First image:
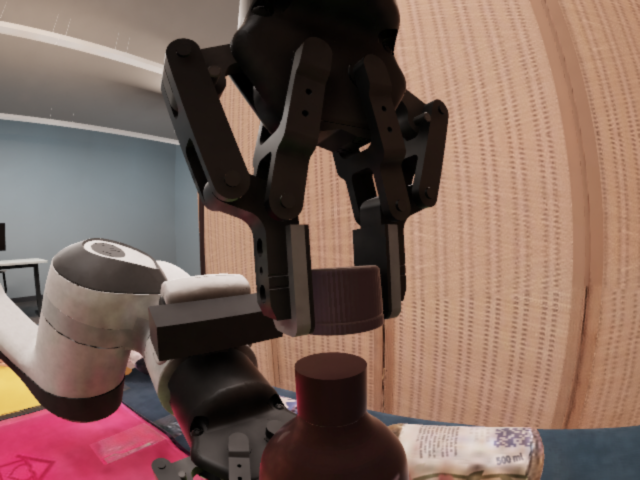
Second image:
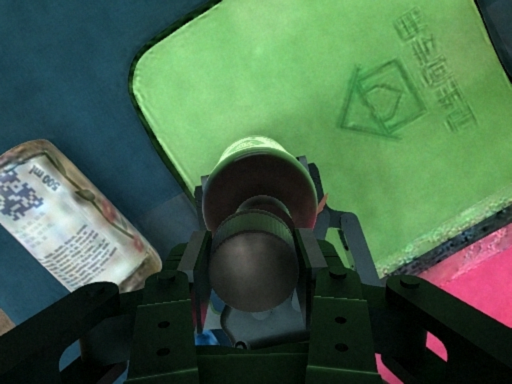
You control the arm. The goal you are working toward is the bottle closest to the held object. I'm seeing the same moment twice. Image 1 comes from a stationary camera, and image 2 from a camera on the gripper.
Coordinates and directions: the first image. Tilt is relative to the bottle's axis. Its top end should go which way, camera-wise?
Toward the camera.
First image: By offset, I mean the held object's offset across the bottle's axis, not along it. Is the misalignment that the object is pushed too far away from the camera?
Yes
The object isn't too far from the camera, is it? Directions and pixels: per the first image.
Yes, it is.
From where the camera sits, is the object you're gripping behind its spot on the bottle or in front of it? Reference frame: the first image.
Behind
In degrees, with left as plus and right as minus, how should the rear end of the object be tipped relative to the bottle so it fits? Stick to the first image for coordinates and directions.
-2.6°
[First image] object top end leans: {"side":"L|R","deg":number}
{"side":"L","deg":2.6}
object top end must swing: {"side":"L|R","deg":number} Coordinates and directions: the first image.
{"side":"R","deg":2.6}
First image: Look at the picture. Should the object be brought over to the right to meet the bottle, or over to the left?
left
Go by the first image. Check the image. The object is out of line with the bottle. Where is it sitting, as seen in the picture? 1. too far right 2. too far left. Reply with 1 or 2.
1
